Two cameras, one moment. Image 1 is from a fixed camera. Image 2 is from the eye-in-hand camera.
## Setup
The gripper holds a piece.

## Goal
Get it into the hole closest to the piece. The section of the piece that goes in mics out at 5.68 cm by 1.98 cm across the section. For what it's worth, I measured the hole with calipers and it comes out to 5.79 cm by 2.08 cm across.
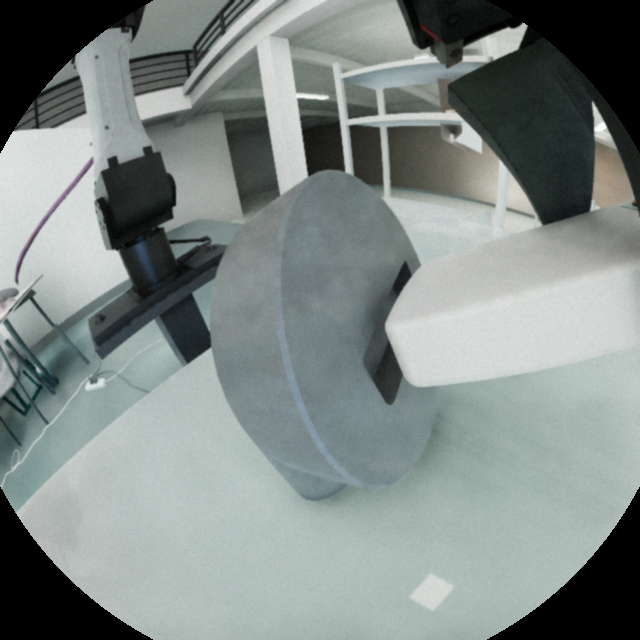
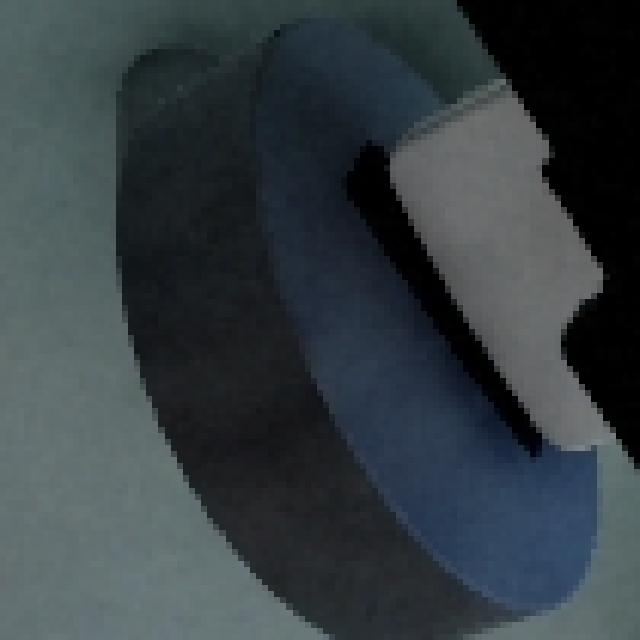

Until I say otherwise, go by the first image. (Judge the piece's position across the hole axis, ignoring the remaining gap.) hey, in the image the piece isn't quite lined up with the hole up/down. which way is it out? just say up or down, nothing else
up
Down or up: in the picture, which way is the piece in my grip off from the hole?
up
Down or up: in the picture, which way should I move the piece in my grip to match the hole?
down
